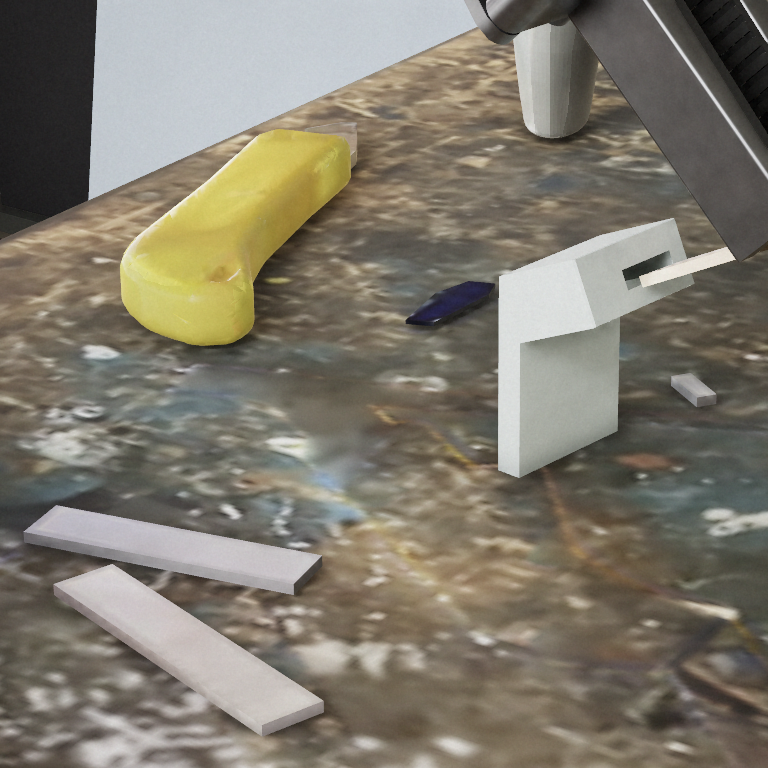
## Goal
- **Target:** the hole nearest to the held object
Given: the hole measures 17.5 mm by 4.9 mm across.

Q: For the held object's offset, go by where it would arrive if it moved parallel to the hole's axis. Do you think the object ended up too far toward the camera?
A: No
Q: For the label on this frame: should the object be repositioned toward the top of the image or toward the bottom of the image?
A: Top
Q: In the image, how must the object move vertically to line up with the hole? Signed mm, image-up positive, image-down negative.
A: +2 mm
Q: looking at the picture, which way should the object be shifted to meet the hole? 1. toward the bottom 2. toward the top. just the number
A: 2
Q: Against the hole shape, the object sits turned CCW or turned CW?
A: CW
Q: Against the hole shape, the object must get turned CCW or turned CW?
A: CCW
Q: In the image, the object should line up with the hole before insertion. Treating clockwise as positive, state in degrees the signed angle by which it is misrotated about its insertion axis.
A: +2°
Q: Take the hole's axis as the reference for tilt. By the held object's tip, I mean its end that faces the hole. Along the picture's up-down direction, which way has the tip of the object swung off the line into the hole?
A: Downward
